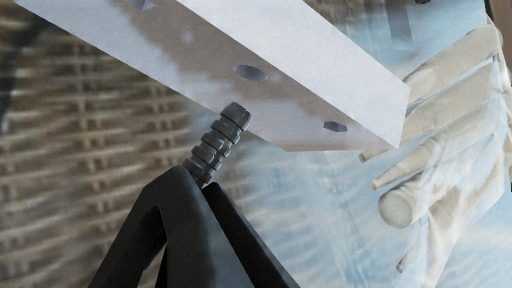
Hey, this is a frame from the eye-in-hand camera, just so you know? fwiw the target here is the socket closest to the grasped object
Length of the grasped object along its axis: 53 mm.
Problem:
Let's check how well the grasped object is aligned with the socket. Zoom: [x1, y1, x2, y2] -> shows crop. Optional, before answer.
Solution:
[120, 30, 310, 220]
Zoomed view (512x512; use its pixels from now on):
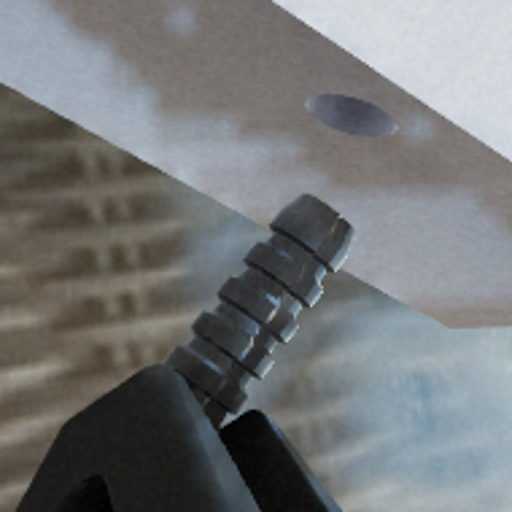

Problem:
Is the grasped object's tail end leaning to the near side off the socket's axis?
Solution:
No

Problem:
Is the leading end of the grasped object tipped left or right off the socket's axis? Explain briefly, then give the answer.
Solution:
Leading end at x=330, y=210
20 mm back along its center line: x=220, y=361
If it were straight, that would be at x=280, y=385
The difference has a component of 65.2 px left
At about 9.55 px/mm, that's 65.2 / 9.55 = 6.8 mm
Its tail end leans asin(6.8 / 20) = 20° that way, so its leading end points right
=> Right

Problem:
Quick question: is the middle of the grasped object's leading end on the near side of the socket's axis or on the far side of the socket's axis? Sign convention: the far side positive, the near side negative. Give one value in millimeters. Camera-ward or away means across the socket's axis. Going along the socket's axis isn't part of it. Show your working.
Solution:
Leading end at x=330, y=210, socket at x=351, y=116
Gap along the axis ≈ 9.9 mm
Pushed straight in, it lands at x=353, y=127
Its miss has a component of 10.1 px to the far side
Scale that way ≈ 3.49 px/mm
Offset = 10.1 / 3.49 = 2.9 mm
=> 2.9
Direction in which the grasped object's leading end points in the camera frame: [0.58, -0.80, 0.14]
